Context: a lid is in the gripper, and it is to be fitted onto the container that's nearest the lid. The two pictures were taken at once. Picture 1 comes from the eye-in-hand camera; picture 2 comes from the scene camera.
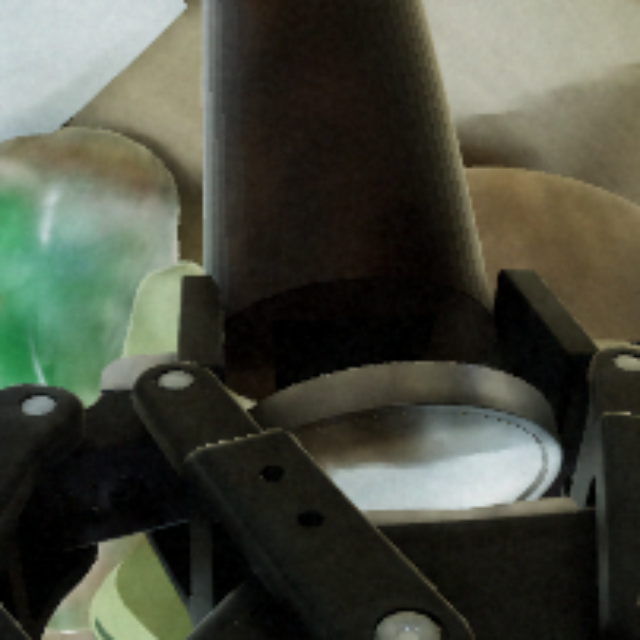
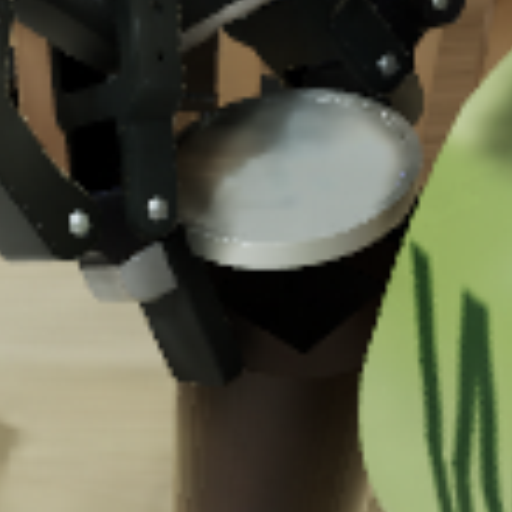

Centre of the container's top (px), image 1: [351, 354]
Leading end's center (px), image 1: [385, 453]
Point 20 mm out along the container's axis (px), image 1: [360, 456]
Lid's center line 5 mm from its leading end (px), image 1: [388, 481]
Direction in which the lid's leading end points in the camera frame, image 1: [0.00, -0.77, 0.64]
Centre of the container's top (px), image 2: [296, 290]
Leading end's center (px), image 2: [281, 187]
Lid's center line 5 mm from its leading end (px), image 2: [281, 169]
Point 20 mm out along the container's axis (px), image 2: [305, 225]
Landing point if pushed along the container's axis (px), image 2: [272, 264]
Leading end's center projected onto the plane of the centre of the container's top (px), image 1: [372, 328]
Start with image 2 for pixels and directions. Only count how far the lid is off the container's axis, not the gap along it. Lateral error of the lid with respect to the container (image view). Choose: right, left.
Left
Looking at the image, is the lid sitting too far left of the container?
Yes
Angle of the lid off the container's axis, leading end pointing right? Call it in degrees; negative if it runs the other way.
5
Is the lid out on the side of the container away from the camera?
Yes
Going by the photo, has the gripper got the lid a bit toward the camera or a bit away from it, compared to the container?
A bit away from the camera, 8 mm.
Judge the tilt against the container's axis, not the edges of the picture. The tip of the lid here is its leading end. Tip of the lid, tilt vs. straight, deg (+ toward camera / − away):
4°
